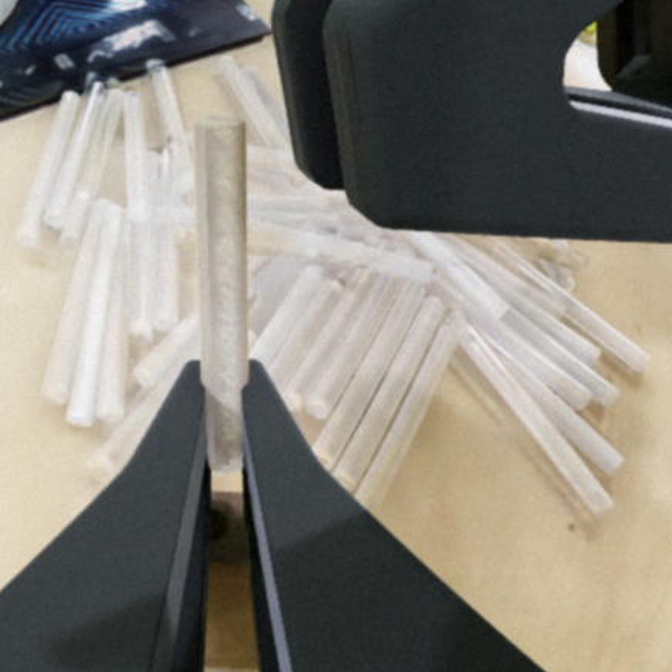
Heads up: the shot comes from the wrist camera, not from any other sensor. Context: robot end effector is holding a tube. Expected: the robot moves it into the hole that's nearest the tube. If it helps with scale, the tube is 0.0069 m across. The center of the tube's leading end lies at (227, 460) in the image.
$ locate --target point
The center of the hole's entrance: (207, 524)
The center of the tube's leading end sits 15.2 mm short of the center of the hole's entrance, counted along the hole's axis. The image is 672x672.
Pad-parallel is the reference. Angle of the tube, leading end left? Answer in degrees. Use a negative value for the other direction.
0
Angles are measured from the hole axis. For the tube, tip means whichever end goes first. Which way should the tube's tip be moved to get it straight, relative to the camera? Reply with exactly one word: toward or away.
away
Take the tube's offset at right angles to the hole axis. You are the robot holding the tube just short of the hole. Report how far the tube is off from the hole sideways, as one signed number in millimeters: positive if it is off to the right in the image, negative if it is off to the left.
+3.2 mm
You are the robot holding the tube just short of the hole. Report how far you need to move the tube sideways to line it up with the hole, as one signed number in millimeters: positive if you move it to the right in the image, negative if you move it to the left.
-3.2 mm
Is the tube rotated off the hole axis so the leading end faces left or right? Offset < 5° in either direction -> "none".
none
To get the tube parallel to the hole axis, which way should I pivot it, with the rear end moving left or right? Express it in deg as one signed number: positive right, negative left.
1
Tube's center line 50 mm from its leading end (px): (219, 146)
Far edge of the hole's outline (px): (207, 508)
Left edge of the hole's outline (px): (184, 524)
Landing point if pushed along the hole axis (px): (226, 523)
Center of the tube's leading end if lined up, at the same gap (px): (206, 462)
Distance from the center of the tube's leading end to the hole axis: 3.2 mm
